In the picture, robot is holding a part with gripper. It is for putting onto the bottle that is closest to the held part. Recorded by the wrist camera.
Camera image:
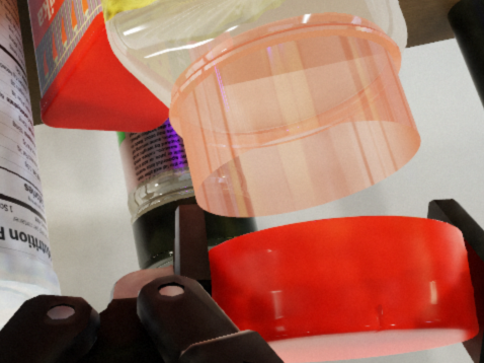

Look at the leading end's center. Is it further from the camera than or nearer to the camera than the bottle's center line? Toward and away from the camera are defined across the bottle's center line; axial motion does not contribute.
Further

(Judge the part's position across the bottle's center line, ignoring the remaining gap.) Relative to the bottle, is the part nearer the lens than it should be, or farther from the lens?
Farther

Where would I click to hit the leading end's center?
(328,253)

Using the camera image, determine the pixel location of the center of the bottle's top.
(286,98)

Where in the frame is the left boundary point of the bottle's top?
(172,132)

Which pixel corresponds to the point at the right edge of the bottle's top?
(404,64)

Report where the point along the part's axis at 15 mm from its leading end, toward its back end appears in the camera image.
(337,323)

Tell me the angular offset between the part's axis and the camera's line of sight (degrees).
77

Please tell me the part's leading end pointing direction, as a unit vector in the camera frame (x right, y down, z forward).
[-0.07, -0.94, 0.35]

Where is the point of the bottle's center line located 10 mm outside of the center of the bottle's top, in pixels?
(297,139)

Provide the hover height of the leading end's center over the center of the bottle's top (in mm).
33.7

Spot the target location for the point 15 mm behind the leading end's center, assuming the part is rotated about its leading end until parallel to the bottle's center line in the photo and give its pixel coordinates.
(348,322)

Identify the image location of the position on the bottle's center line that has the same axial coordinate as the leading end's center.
(327,244)

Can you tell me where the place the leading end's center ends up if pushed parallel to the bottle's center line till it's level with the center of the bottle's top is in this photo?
(289,114)
